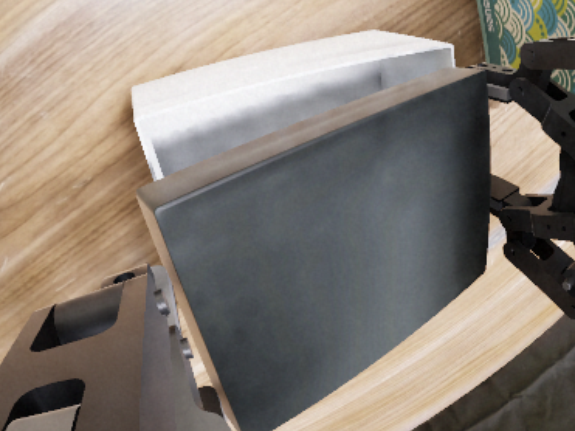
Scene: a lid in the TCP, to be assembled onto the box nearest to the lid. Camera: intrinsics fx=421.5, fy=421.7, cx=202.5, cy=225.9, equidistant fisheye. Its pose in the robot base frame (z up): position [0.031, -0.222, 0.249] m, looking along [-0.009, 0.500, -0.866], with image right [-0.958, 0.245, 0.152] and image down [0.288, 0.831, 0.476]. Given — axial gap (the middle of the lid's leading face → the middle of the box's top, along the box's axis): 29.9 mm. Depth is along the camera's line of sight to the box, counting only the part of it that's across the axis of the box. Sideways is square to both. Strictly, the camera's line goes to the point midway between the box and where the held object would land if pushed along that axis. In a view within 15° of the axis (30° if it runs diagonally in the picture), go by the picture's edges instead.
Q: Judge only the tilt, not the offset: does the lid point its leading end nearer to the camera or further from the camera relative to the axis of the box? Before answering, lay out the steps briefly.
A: Leading end at (352, 235)
20 mm back along its center line: (384, 251)
If it were straight, that would be at (373, 260)
The difference has a component of 2.6 px further from the camera
At about 1.72 px/mm, that's 2.6 / 1.72 = 1.5 mm
Its rear end leans asin(1.5 / 20) = 4° that way, so its leading end points nearer to the camera
=> Nearer
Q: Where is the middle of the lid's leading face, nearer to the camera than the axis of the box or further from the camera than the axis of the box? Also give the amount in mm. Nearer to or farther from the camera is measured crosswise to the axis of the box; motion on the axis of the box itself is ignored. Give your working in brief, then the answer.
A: Leading end at (352, 235), box at (329, 182)
Gap along the axis ≈ 29.9 mm
Pushed straight on, it lands at (325, 205)
Its miss has a component of 13.9 px further from the camera
Scale that way ≈ 1.69 px/mm
Offset = 13.9 / 1.69 = 8.2 mm
=> Further, 8.2 mm
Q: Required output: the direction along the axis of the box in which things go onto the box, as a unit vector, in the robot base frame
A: [0.00, 0.00, -1.00]
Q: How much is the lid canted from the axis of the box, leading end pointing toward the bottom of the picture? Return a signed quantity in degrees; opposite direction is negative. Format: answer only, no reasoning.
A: 16
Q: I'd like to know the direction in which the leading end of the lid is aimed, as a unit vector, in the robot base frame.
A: [0.27, 0.08, -0.96]
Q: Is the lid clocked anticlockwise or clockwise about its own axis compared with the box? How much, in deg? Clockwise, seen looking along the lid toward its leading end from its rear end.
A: Anticlockwise, 1°
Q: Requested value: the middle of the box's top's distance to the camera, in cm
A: 20.5 cm
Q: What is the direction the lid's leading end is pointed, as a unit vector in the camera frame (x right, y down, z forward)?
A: [-0.39, -0.31, 0.87]
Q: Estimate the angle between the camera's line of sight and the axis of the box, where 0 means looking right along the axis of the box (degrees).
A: 34°
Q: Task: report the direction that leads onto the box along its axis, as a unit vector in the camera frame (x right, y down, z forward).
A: [-0.15, -0.48, 0.87]
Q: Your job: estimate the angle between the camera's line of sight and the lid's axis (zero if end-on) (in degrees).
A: 48°
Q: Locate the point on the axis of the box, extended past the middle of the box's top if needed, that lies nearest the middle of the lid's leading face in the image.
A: (357, 210)
